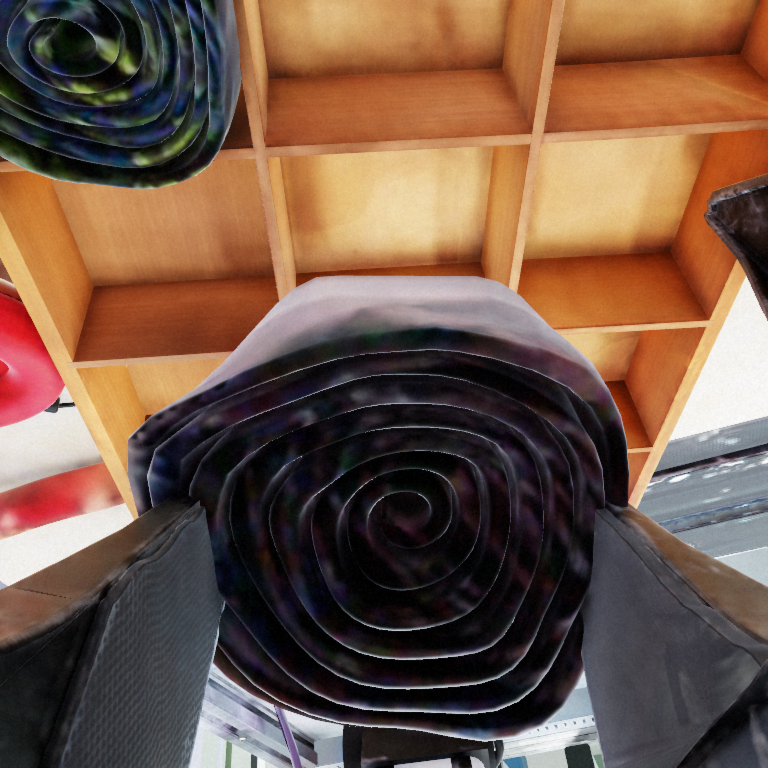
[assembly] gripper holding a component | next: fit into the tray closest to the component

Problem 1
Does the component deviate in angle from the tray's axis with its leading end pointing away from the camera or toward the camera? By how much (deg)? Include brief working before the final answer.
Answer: If it were straight, the component would be seen about 51° from end-on
It's seen about 19° from end-on
Its rear end leans 51 - 19 = 32° toward the camera, so its leading end points away from the camera
So: away, 32 deg

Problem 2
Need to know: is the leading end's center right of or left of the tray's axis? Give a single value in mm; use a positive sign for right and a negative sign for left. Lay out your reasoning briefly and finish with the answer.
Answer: Leading end at [400, 422], tray at [399, 256]
Gap along the axis ≈ 75.2 mm
Pushed straight in, it lands at [378, 252]
Its miss has a component of 20.8 px left
Scale that way ≈ 2.9 px/mm
Offset = 20.8 / 2.9 = 7.2 mm
So: -7.2

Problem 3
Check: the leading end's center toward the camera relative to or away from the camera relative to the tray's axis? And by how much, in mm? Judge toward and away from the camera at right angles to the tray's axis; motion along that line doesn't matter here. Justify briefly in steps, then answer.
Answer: Leading end at [400, 422], tray at [399, 256]
Gap along the axis ≈ 75.2 mm
Pushed straight in, it lands at [378, 252]
Its miss has a component of 7.4 px toward the camera
Scale that way ≈ 2.32 px/mm
Offset = 7.4 / 2.32 = 3.2 mm
So: toward, 3.2 mm

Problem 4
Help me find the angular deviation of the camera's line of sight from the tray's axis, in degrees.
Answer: 38 deg

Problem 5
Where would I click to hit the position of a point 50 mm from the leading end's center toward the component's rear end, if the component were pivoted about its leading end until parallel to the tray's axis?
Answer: [422, 593]

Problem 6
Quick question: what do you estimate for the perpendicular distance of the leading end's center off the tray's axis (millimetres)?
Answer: 7.9 mm
